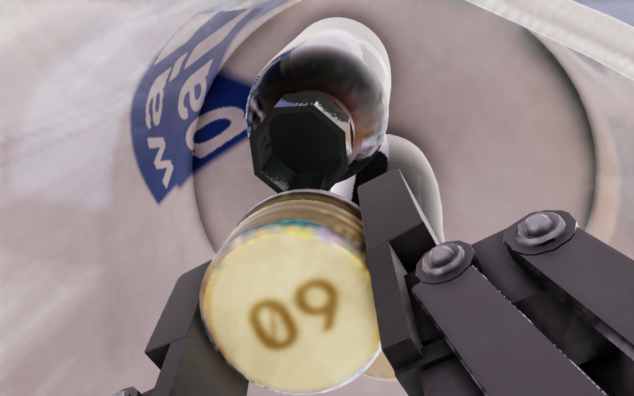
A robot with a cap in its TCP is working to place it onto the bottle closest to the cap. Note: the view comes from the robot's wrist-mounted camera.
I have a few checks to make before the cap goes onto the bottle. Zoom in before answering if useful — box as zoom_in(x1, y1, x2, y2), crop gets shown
zoom_in(150, 20, 520, 390)
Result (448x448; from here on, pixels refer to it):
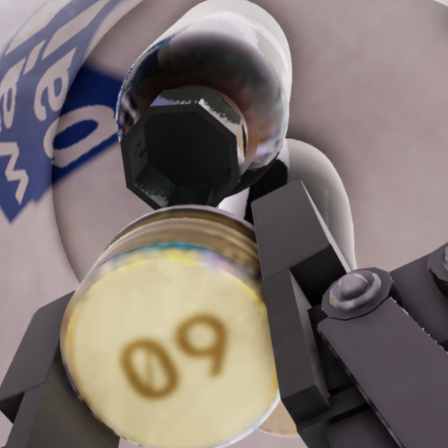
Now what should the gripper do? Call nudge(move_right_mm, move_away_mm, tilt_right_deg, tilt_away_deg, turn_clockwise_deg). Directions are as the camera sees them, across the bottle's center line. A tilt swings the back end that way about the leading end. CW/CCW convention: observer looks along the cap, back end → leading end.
nudge(-9.2, -6.5, 0, 7, 0)
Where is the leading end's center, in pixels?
[191, 296]
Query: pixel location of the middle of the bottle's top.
[180, 162]
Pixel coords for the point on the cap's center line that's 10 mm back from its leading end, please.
[182, 328]
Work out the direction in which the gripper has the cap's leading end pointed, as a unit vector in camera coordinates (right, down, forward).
[0.09, -0.28, 0.95]
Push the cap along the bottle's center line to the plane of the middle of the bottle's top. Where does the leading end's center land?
[215, 211]
